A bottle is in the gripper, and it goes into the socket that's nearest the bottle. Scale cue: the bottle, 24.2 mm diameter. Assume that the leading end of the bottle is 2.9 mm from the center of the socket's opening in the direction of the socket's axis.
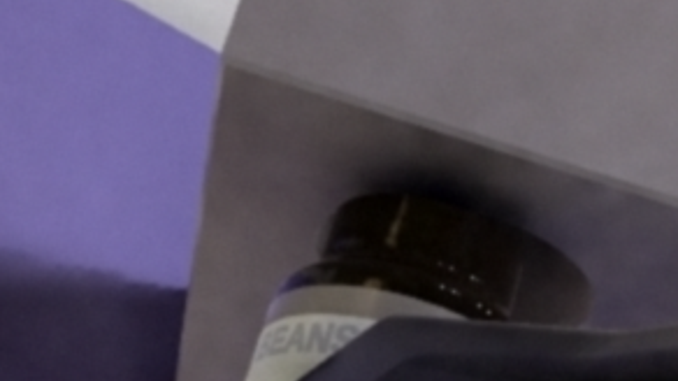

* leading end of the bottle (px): [427, 245]
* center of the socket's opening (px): [452, 275]
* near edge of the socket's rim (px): [471, 211]
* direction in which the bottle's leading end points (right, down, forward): [0.26, -0.88, 0.39]
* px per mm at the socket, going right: 10.0
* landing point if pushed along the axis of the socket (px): [434, 218]
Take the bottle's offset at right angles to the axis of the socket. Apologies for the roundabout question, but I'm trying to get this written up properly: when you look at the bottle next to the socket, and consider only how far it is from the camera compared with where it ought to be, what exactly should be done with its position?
Move it farther from the camera
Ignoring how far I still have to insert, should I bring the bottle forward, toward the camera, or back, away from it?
I should bring it back.
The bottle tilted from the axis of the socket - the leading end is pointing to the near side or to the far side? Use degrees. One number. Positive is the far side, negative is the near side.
-0.4
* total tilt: 0.8°
